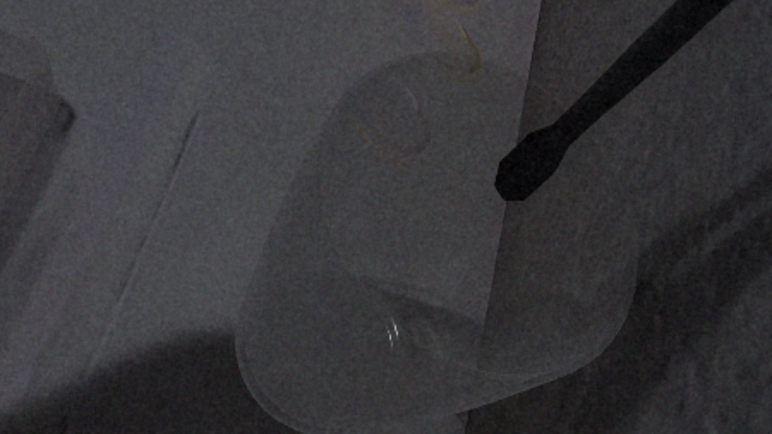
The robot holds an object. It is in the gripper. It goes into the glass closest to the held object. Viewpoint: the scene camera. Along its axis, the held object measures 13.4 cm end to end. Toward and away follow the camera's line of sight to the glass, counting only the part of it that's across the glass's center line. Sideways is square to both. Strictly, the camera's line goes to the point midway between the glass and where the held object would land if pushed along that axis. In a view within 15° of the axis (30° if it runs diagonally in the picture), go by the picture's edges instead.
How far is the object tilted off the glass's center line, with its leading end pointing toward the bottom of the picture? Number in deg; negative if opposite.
1
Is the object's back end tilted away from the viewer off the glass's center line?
Yes
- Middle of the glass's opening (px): (497,202)
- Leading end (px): (499,192)
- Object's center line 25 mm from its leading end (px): (584,113)
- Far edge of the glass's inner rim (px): (581,127)
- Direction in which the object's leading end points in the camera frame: [-0.56, 0.49, 0.67]
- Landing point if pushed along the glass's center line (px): (494,197)
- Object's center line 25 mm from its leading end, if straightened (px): (576,123)
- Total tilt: 8°
